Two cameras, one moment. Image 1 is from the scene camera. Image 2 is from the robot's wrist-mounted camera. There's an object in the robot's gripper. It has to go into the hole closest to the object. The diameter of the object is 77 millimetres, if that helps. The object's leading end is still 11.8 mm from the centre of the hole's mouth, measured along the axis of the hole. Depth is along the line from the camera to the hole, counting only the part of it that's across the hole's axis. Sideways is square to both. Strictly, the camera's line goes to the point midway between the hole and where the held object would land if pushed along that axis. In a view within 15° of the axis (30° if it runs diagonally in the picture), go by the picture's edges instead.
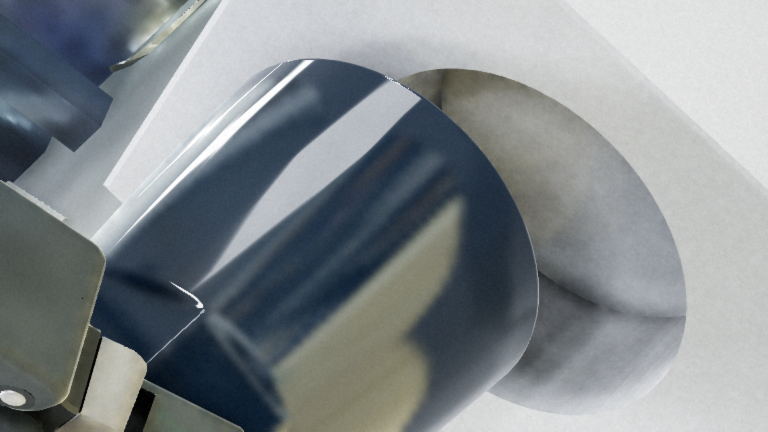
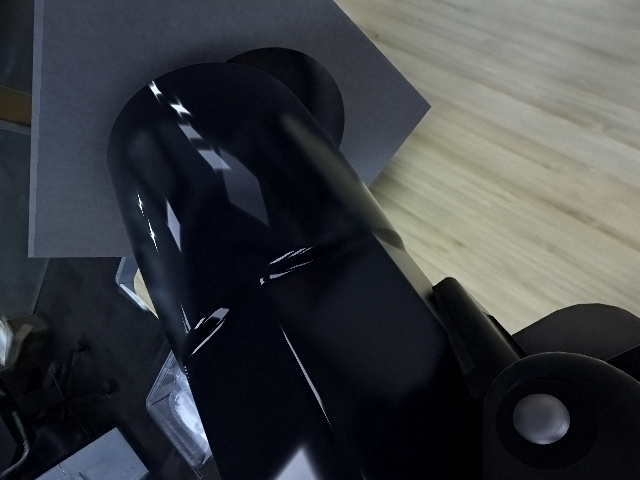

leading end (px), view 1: [373, 229]
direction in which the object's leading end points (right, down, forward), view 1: [0.55, -0.50, 0.67]
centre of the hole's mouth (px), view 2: [272, 148]
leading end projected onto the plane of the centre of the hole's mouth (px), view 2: [220, 155]
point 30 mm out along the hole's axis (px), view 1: [426, 327]
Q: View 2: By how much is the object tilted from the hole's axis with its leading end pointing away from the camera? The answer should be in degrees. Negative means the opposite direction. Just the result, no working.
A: 1
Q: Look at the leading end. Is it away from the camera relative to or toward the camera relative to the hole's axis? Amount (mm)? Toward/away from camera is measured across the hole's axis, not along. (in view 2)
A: toward, 11.5 mm
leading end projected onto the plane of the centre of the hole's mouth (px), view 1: [406, 199]
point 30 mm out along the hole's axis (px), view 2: [302, 187]
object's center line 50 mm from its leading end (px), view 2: [281, 265]
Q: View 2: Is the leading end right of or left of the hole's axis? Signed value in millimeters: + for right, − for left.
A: -21.1
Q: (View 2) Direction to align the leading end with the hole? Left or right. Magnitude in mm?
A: right, 21.1 mm
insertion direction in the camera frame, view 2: [-0.50, -0.71, 0.50]
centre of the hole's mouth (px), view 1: [508, 246]
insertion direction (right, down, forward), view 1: [0.55, -0.50, 0.67]
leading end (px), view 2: [229, 171]
